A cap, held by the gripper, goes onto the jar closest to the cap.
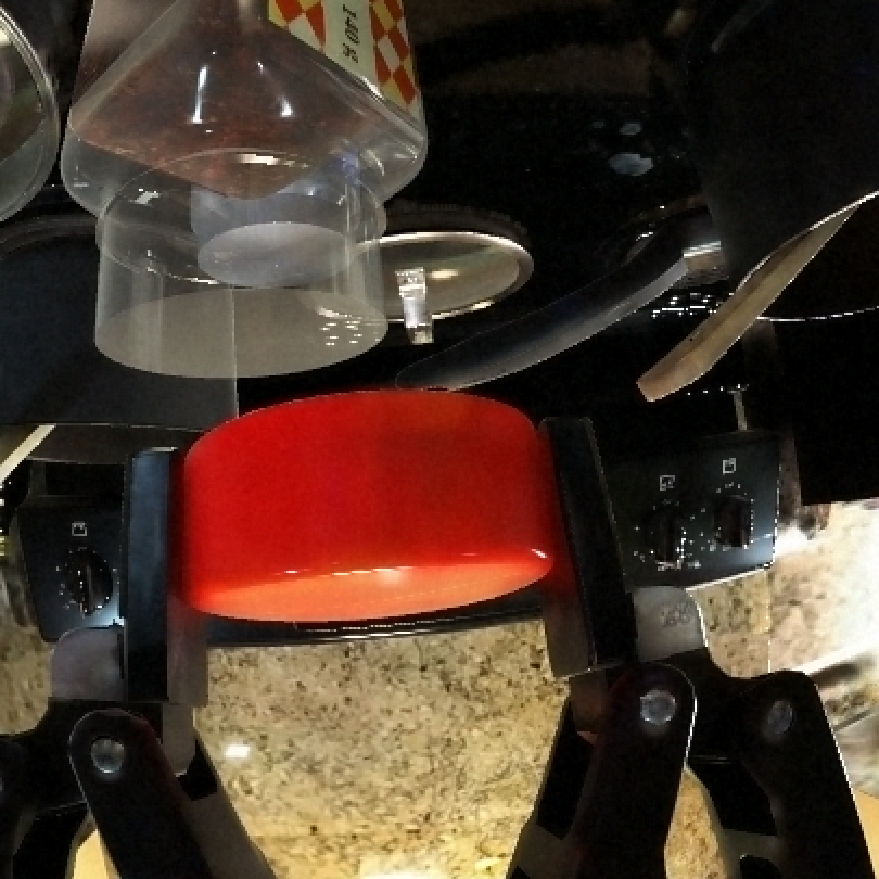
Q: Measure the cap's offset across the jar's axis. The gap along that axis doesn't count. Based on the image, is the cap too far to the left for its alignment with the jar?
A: No
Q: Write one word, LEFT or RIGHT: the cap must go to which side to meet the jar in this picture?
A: LEFT
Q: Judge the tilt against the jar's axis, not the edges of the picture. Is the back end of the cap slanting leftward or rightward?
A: It slants leftward.
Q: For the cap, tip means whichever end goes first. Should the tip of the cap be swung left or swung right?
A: It should be swung left.
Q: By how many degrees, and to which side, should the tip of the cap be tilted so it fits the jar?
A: 1.6° to the left
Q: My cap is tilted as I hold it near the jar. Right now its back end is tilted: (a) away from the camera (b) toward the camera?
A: b
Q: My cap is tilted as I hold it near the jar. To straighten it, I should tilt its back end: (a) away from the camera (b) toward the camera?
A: a
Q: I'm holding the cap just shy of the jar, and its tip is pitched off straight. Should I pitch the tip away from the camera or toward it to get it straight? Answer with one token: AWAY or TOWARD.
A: TOWARD
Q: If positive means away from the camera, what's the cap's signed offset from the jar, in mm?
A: -3 mm
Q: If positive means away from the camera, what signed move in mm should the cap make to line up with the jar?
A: +3 mm
